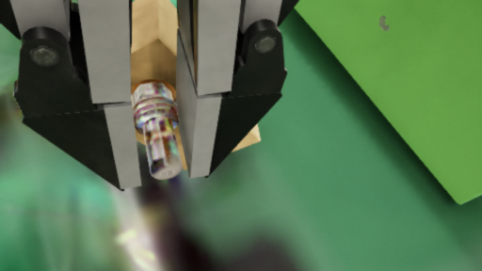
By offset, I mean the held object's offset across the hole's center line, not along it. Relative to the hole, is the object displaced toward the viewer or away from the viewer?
Toward the viewer

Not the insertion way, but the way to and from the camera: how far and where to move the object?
5.1 mm farther from the camera

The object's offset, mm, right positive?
-0.8 mm

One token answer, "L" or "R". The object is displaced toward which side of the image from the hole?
L

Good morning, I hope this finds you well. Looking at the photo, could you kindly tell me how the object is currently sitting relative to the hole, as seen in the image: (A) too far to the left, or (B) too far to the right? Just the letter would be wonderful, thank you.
A

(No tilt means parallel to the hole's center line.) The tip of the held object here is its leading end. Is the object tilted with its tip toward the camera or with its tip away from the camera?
It's tilted 2° with its tip toward the camera.

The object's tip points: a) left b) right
a

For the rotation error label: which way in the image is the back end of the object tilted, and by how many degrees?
Right, 9°
